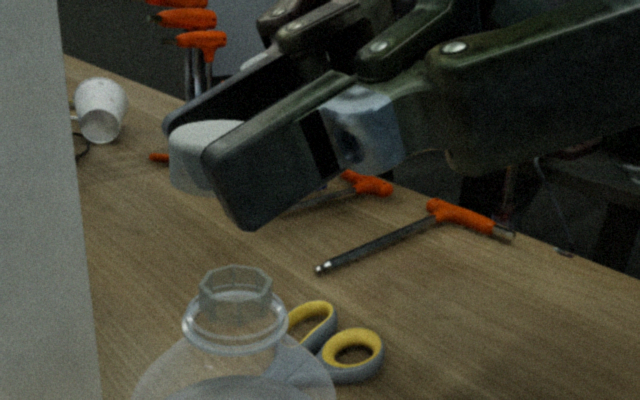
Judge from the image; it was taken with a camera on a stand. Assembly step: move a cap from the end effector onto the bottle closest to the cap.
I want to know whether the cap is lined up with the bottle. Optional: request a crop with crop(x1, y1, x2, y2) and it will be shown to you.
crop(60, 0, 390, 330)
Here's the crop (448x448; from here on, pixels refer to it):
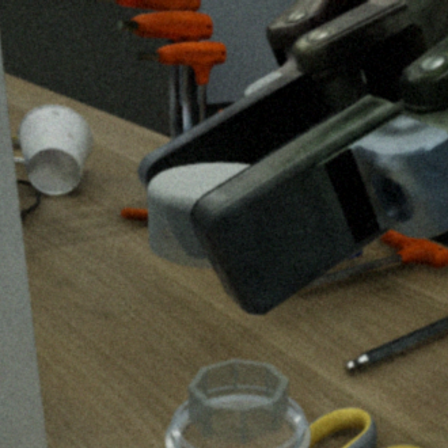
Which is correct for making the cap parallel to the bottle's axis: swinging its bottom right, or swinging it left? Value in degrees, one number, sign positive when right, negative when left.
0
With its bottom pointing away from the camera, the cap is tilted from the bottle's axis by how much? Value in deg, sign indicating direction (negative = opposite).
1
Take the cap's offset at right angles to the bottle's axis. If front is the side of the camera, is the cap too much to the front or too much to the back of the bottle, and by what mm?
Too much to the front, 4.9 mm.
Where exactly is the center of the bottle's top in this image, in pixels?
(239, 383)
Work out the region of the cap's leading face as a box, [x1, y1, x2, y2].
[149, 217, 293, 269]
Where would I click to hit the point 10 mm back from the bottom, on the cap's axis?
(221, 187)
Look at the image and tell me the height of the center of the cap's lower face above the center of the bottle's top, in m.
0.0326 m
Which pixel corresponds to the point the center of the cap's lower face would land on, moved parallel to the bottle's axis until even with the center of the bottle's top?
(223, 396)
